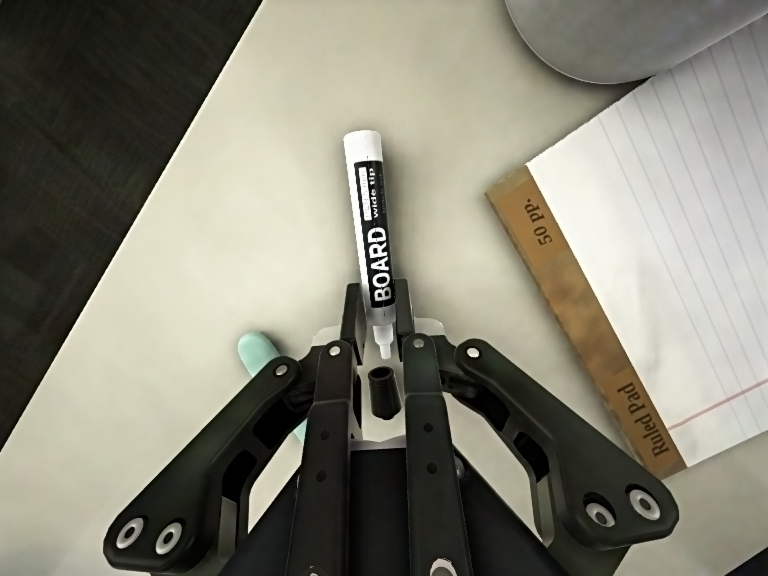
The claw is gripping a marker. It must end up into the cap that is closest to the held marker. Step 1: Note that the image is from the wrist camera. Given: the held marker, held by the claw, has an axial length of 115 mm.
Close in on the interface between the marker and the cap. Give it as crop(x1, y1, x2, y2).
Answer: crop(340, 300, 440, 400)
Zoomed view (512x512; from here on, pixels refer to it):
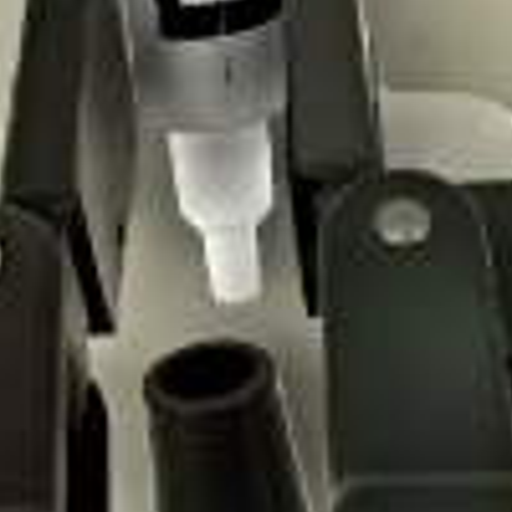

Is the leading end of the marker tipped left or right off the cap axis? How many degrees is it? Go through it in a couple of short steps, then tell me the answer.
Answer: Leading end at (236, 297)
30 mm back along its center line: (209, 52)
If it were straight, that would be at (195, 46)
The difference has a component of 12.9 px right
At about 9.25 px/mm, that's 12.9 / 9.25 = 1.4 mm
Its rear end leans asin(1.4 / 30) = 3° that way, so its leading end points left
Final answer: Left, 3 degrees

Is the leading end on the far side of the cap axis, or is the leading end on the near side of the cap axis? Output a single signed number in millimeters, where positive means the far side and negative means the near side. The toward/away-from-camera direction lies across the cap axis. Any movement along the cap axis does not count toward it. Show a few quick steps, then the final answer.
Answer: Leading end at (236, 297), cap at (208, 373)
Gap along the axis ≈ 6.8 mm
Pushed straight in, it lands at (245, 352)
Its miss has a component of 14.1 px to the far side
Scale that way ≈ 4.53 px/mm
Offset = 14.1 / 4.53 = 3.1 mm
Final answer: 3.1

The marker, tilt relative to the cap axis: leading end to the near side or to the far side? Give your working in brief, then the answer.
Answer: If it were straight, the marker would be seen about 63° from end-on
It's seen about 58° from end-on
Its rear end leans 63 - 58 = 5° to the near side, so its leading end points to the far side
Final answer: Far side
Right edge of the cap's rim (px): (256, 364)
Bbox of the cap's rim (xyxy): [159, 347, 255, 401]
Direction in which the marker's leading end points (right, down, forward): [0.10, 0.95, 0.28]
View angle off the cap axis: 60 degrees
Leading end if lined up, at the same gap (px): (198, 318)
